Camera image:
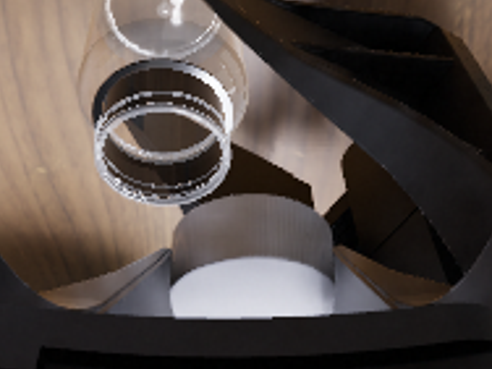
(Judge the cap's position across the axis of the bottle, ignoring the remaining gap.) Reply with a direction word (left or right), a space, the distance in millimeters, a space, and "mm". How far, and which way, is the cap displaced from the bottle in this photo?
right 20.2 mm
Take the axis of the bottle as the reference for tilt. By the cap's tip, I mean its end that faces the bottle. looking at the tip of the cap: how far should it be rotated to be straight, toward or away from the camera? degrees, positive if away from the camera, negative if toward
+5°
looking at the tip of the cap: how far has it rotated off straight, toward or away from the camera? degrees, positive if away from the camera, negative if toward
-5°
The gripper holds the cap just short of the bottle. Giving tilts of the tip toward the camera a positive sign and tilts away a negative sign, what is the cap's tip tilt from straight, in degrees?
+5°
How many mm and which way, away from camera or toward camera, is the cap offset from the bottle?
14.7 mm away from the camera.
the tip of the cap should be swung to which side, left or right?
left
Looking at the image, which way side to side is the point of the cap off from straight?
Right
